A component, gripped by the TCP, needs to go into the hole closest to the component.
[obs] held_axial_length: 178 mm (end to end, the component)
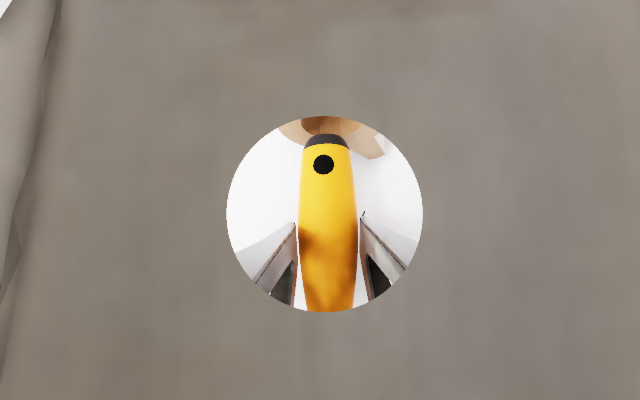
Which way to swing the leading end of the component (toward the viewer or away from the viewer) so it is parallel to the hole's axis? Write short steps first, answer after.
If it were straight, the component would be seen about 59° from end-on
It's seen about 65° from end-on
Its tail end leans 65 - 59 = 6° away from the viewer, so its leading end points toward the viewer
=> Away
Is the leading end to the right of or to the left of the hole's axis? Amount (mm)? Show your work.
Leading end at [325, 141], hole at [331, 121]
Gap along the axis ≈ 4.0 mm
Pushed straight in, it lands at [325, 134]
Its miss has a component of 6.8 px to the left
Scale that way ≈ 2.2 px/mm
Offset = 6.8 / 2.2 = 3.1 mm
=> 3.1 mm left
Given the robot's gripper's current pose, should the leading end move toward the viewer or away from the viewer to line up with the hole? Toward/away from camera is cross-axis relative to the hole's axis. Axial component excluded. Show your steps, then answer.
Leading end at [325, 141], hole at [331, 121]
Gap along the axis ≈ 4.0 mm
Pushed straight in, it lands at [325, 134]
Its miss has a component of 12.7 px away from the viewer
Scale that way ≈ 1.27 px/mm
Offset = 12.7 / 1.27 = 10.0 mm
=> Toward
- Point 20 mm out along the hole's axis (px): [333, 162]
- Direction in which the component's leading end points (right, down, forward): [-0.02, -0.97, 0.23]
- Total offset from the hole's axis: 10.4 mm
